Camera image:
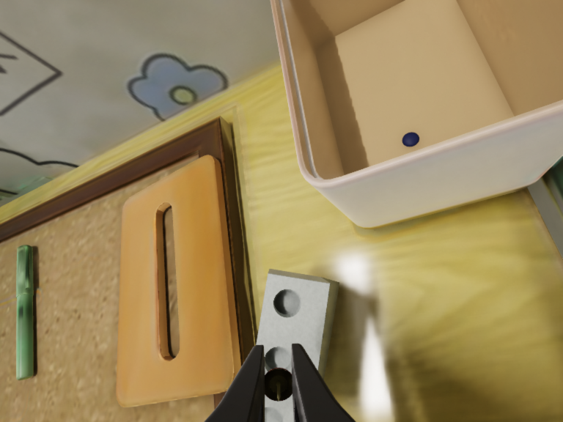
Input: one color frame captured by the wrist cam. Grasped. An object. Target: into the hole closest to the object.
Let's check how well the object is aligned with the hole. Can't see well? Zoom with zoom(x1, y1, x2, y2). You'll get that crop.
zoom(190, 282, 330, 422)
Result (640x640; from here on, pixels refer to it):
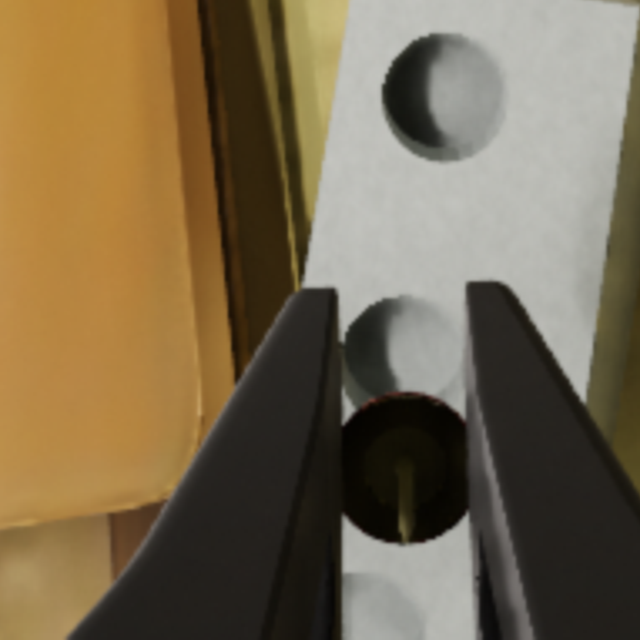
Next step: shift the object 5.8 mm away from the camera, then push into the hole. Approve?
Not yet. Tilt the object's rear end 8 degrees toward the camera, pivoting on its leading end. Then make that move, and guide it straight in.
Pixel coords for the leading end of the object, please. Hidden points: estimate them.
[405, 450]
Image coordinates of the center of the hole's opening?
[403, 363]
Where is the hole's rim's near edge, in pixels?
[402, 295]
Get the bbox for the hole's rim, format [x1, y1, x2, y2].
[338, 295, 468, 432]
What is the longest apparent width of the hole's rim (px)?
137
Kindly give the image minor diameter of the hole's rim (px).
129
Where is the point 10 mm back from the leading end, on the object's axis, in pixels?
[406, 536]
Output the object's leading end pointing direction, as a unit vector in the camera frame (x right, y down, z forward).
[-0.02, -0.01, 1.00]
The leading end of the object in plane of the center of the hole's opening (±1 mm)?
No
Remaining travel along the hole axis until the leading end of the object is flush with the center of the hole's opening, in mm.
33.5 mm
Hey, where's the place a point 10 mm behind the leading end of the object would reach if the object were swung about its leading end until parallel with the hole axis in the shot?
[406, 515]
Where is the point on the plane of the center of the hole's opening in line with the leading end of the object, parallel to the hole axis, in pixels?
[402, 300]
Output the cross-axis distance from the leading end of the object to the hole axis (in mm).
5.8
